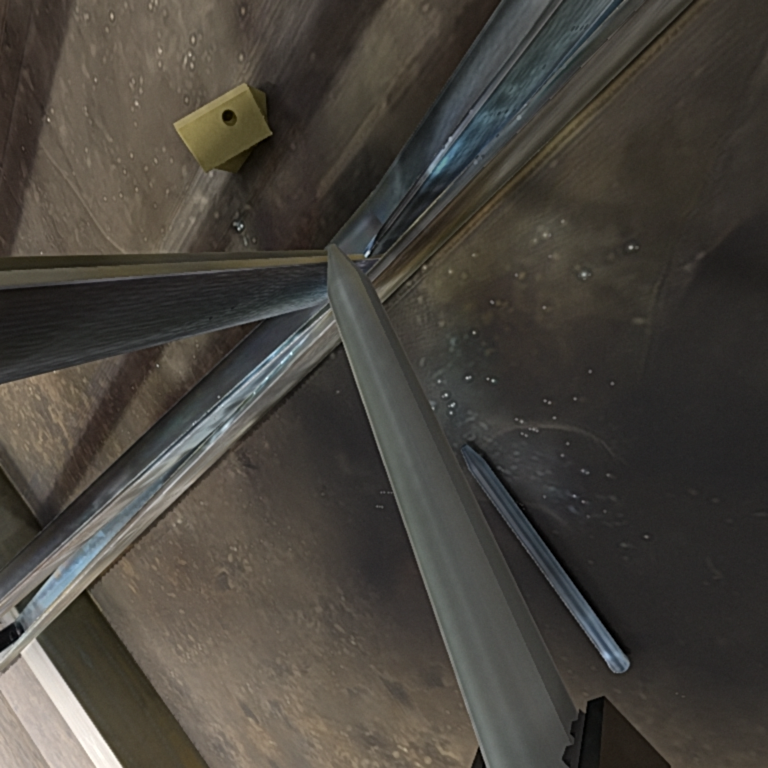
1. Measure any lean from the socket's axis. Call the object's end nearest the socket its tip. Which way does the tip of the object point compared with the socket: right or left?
Right
